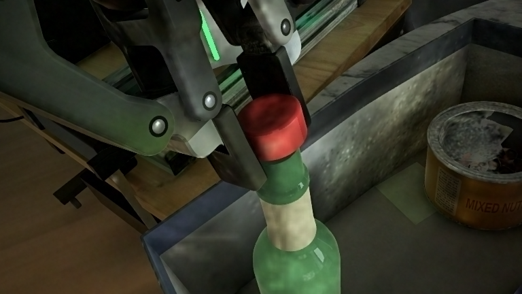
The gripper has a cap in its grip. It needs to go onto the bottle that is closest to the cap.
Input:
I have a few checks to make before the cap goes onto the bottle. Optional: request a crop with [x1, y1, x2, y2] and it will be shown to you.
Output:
[220, 100, 330, 210]
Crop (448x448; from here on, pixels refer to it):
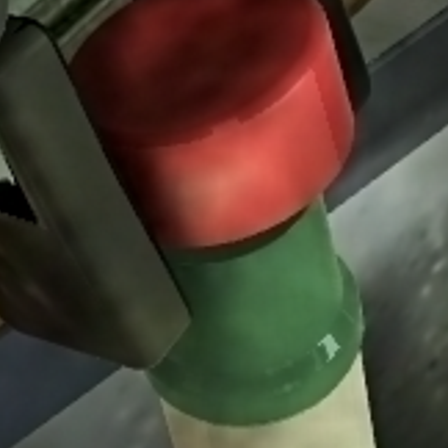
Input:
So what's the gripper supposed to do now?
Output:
Swing the cap's back end 4° right and 3° towards the camera, pivoting on its bottom. Move the cap 2.0 mm left. Then slide it straight on.
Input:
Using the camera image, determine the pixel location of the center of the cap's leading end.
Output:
(224, 153)
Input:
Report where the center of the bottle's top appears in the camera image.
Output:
(213, 187)
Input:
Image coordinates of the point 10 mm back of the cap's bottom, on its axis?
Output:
(196, 75)
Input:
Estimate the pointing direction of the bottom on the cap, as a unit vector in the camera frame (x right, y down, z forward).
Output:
[0.29, 0.72, 0.63]
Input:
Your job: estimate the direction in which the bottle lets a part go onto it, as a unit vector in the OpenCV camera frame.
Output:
[0.22, 0.71, 0.67]
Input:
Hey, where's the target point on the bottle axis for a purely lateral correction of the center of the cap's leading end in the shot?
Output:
(205, 157)
